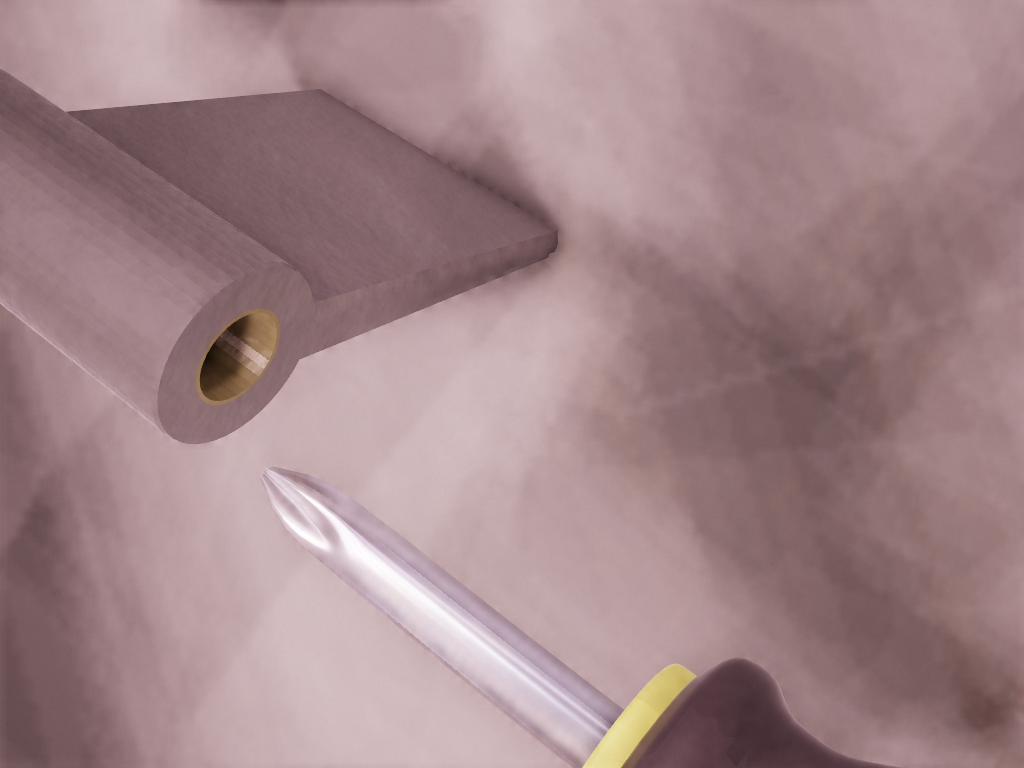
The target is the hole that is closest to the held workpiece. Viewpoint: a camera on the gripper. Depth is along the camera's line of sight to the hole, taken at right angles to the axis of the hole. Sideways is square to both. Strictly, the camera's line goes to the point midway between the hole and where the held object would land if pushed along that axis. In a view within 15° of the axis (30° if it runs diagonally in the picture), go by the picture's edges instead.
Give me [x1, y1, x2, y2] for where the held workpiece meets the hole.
[80, 150, 570, 640]
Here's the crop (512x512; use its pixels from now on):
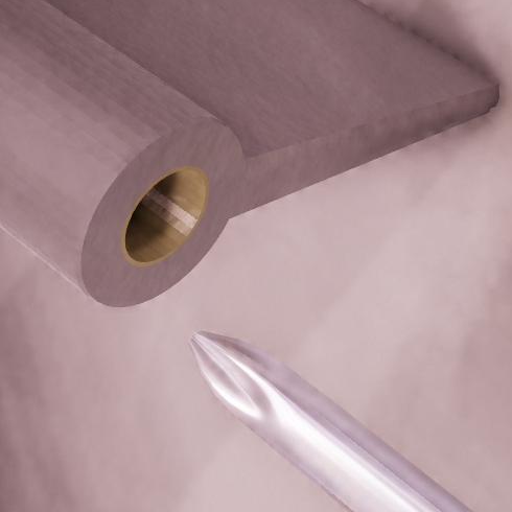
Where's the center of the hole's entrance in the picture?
(166,216)
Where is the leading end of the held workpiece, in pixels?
(195,337)
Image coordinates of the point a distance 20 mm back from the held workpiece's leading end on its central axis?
(368,477)
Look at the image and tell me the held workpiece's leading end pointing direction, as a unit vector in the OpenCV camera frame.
[-0.76, -0.53, 0.37]
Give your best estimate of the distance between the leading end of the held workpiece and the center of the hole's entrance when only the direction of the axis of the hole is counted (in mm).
5.1 mm
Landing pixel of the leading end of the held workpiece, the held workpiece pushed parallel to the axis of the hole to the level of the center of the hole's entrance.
(154,305)
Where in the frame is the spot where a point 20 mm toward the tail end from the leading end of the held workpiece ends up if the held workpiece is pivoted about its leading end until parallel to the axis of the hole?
(370,473)
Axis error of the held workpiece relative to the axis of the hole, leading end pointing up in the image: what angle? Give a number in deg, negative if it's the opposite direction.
1
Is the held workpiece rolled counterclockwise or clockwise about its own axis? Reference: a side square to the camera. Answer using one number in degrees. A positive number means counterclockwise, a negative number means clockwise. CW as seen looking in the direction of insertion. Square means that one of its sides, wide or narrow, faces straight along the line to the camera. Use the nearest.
27
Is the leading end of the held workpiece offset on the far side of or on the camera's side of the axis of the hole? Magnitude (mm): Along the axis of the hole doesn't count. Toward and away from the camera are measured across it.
far side, 7.3 mm
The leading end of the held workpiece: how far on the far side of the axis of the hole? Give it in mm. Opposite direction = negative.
7.3
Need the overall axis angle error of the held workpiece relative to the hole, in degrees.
1 deg
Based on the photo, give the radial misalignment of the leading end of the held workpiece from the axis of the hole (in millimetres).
9.8 mm
